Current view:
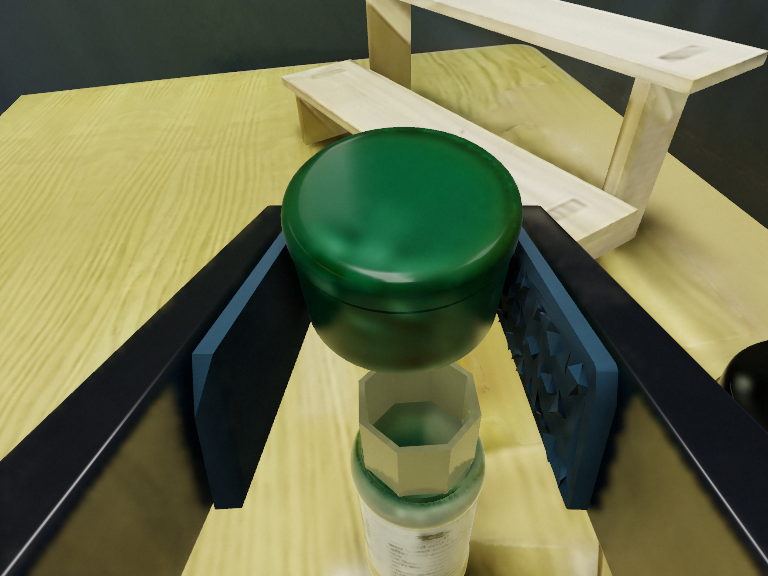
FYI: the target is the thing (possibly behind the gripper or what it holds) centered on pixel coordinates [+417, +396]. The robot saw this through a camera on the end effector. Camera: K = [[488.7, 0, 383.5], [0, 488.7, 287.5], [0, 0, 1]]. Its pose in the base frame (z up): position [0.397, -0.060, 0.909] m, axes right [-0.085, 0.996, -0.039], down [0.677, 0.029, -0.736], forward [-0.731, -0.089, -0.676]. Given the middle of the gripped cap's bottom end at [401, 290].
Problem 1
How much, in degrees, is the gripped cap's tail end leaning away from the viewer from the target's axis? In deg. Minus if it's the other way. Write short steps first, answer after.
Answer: Lower end at [401, 290]
20 mm back along its center line: [400, 209]
If it were straight, that would be at [399, 195]
The difference has a component of 12.1 px toward the viewer
At about 3.63 px/mm, that's 12.1 / 3.63 = 3.3 mm
Its tail end leans asin(3.3 / 20) = 9° that way, so its lower end points away from the viewer
=> -9

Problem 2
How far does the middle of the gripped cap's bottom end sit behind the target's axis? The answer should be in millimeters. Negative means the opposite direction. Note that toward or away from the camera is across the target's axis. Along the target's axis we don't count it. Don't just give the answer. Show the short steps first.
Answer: Lower end at [401, 290], target at [417, 396]
Gap along the axis ≈ 33.1 mm
Pushed straight on, it lands at [403, 397]
Its miss has a component of 0.8 px toward the viewer
Scale that way ≈ 3.71 px/mm
Offset = 0.8 / 3.71 = 0.2 mm
=> -0.2

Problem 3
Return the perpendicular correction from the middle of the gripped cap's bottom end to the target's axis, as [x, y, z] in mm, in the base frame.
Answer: [-0.4, 3.0, 0.0]

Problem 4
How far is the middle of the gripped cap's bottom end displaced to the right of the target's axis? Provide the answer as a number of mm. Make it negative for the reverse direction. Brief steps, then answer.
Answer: Lower end at [401, 290], target at [417, 396]
Gap along the axis ≈ 33.1 mm
Pushed straight on, it lands at [403, 397]
Its miss has a component of 13.2 px to the left
Scale that way ≈ 4.41 px/mm
Offset = 13.2 / 4.41 = 3.0 mm
=> -3.0

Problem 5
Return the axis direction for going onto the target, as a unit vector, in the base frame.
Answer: [0.00, 0.00, -1.00]

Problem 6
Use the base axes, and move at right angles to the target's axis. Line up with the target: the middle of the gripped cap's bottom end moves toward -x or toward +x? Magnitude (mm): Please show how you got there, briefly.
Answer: Move to the right ≈ 3.0 mm, along [-0.05, 1.00, 0.00]
Move away from the viewer ≈ 0.2 mm, along [-1.00, -0.05, 0.00]
x: 3.0 × -0.05 + 0.2 × -1.0 = -0.4 mm
=> 0.4 mm -x

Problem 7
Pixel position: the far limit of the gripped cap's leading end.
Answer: [402, 223]

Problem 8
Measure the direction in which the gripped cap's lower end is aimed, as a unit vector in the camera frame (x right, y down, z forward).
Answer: [0.04, 0.61, 0.79]
